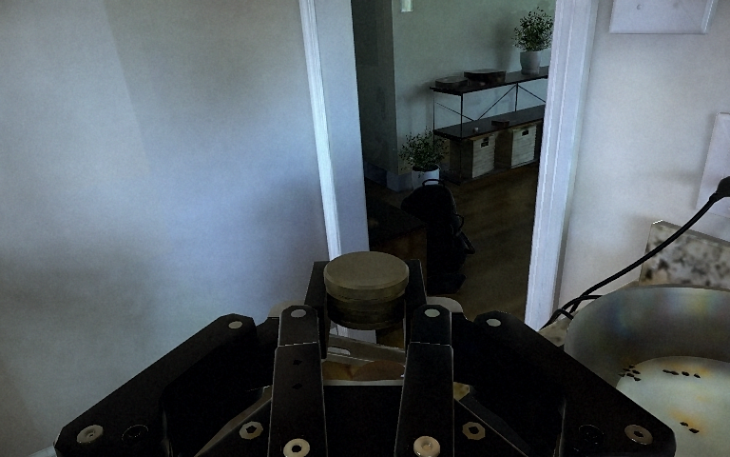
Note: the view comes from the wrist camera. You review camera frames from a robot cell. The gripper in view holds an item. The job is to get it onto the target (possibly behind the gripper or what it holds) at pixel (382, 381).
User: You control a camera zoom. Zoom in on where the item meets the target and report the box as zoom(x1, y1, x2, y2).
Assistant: zoom(260, 220, 480, 440)
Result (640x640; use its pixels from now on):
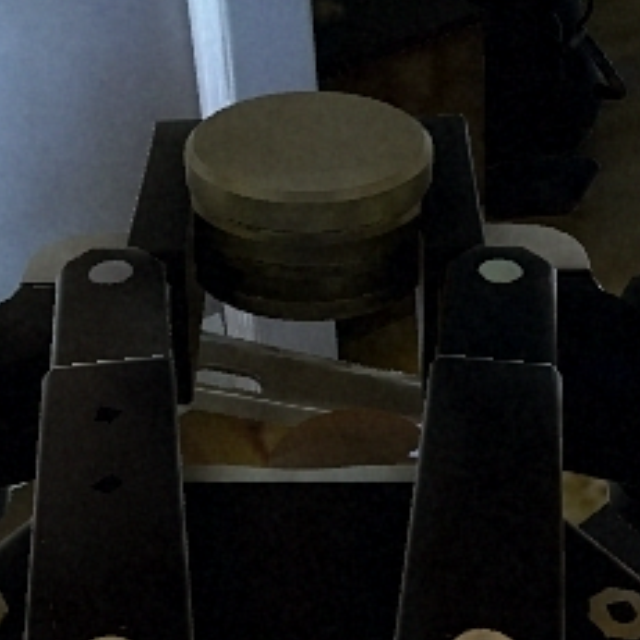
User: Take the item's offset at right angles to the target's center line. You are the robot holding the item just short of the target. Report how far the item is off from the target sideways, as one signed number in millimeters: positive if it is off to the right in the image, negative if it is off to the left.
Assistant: -3.8 mm
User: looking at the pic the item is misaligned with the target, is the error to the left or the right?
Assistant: to the left
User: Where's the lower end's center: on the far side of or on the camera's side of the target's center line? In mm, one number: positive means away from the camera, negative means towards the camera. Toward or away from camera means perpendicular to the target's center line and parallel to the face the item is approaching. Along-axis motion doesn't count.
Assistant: 0.5
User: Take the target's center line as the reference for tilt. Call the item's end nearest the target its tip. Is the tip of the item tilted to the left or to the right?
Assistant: The tip is tilted to the left.
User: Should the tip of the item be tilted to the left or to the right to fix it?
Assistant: The tip should be tilted to the right.
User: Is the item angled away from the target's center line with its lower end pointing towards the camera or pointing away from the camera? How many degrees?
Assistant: towards, 5 degrees
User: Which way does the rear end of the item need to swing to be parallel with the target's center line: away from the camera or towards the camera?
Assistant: towards
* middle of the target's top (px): (354, 469)
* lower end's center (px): (310, 256)
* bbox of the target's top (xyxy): [266, 408, 443, 537]
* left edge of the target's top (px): (264, 475)
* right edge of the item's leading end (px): (429, 253)
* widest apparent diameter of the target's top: 178 px
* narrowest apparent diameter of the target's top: 129 px
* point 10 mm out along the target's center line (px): (350, 413)
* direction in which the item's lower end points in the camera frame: [0.01, 0.94, 0.35]
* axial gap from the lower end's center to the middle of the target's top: 36.1 mm
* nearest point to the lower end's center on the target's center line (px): (339, 256)
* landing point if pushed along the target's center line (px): (327, 468)
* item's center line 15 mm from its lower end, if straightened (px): (301, 156)
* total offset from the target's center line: 3.8 mm
